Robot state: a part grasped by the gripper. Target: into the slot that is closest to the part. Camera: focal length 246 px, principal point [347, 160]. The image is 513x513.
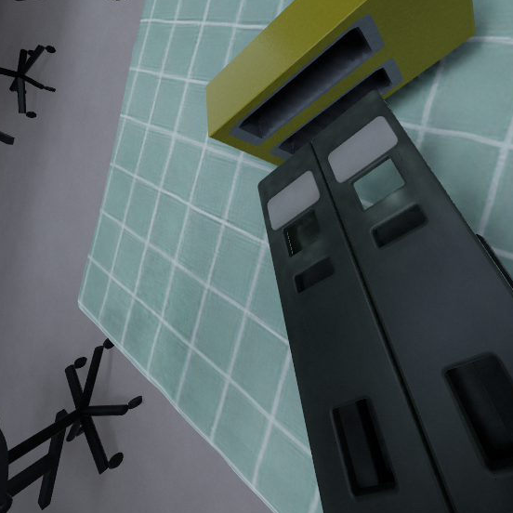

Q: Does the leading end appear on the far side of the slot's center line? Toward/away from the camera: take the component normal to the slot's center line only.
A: Yes
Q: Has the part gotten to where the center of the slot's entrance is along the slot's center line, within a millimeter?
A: No
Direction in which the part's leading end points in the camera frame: [-0.36, -0.77, 0.52]
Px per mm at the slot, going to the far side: 2.0
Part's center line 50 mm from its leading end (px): [371, 278]
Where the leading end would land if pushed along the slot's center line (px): [303, 105]
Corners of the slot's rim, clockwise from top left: [237, 126], [357, 24], [373, 51], [263, 139]
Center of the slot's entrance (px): [303, 90]
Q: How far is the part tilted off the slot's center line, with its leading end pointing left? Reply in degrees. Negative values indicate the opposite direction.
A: 1
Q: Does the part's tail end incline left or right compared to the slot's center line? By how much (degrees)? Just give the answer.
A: Right, 1°
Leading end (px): [317, 144]
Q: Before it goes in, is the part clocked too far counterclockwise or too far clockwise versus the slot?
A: counterclockwise
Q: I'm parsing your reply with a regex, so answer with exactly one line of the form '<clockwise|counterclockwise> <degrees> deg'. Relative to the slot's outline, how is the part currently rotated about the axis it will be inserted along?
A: counterclockwise 3 deg
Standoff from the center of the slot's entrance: 22.9 mm
